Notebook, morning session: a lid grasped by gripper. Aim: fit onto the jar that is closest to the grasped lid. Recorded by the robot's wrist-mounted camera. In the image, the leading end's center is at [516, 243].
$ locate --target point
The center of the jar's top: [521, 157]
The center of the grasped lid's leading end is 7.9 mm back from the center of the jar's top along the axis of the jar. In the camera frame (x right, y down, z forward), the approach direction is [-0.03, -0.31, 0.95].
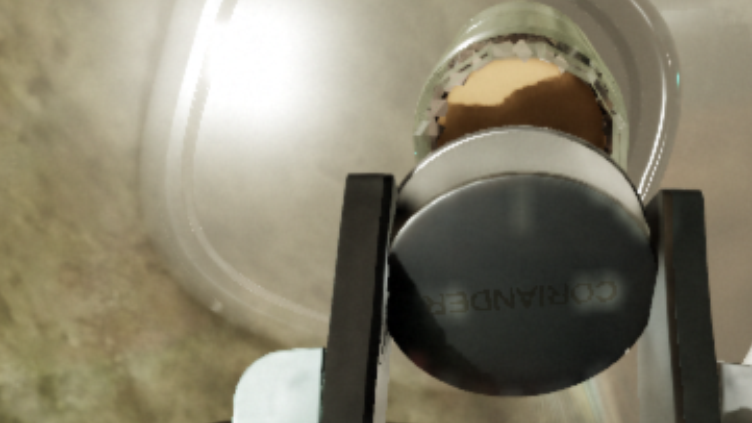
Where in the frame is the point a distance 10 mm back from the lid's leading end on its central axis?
[518, 279]

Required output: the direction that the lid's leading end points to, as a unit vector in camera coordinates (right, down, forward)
[-0.08, -0.51, 0.86]

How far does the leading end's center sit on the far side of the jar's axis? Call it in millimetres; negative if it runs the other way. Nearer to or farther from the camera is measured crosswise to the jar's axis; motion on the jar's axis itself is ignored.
13

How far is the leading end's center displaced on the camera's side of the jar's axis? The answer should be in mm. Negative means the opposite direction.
-13

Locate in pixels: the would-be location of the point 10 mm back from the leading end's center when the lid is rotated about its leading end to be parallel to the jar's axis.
[515, 267]

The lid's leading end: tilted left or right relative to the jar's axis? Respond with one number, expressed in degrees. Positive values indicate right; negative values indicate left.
-2.8

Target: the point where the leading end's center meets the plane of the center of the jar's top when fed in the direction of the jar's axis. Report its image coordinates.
[516, 227]

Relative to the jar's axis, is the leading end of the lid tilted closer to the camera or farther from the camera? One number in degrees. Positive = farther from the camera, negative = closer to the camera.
-12.5

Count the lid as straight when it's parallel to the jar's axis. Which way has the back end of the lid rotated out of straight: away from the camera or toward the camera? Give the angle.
Away from the camera, 12.5°

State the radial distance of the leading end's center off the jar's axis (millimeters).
13
